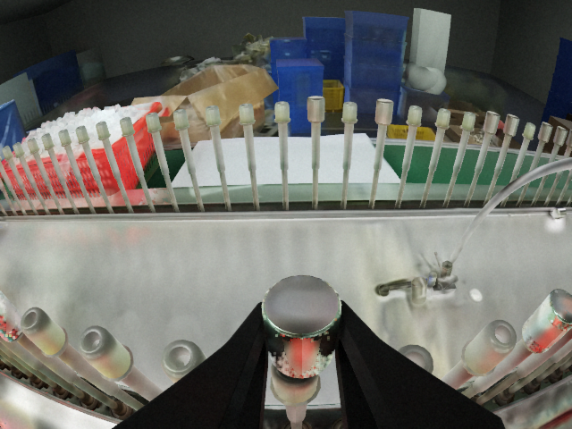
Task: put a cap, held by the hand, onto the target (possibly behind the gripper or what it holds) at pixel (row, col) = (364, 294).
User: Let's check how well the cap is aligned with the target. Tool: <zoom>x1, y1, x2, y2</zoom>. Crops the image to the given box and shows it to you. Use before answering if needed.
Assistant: <zoom>210, 270, 360, 420</zoom>
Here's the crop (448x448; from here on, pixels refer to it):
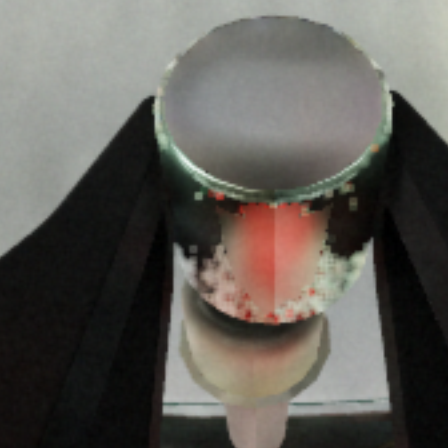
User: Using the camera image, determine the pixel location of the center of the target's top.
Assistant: (253, 282)
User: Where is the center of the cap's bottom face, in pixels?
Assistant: (272, 238)
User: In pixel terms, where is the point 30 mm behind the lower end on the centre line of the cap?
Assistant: (273, 109)
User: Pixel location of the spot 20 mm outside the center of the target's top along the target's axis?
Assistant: (252, 224)
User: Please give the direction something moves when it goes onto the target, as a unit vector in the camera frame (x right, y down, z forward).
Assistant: [0.03, 0.77, 0.64]
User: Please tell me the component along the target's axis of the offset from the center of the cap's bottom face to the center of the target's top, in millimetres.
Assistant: 5.2 mm
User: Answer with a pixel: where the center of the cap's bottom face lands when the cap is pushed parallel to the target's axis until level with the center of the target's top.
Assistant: (272, 252)
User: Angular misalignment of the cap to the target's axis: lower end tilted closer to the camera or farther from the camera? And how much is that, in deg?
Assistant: Closer, 4 degrees
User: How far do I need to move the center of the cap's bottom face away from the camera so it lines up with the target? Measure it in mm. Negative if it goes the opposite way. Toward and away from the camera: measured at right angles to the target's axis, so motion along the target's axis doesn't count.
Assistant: -4.7
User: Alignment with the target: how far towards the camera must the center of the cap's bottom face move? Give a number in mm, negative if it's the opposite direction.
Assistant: 4.7
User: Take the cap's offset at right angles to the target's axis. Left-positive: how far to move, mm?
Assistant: 2.5 mm
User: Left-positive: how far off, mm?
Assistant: -2.5 mm
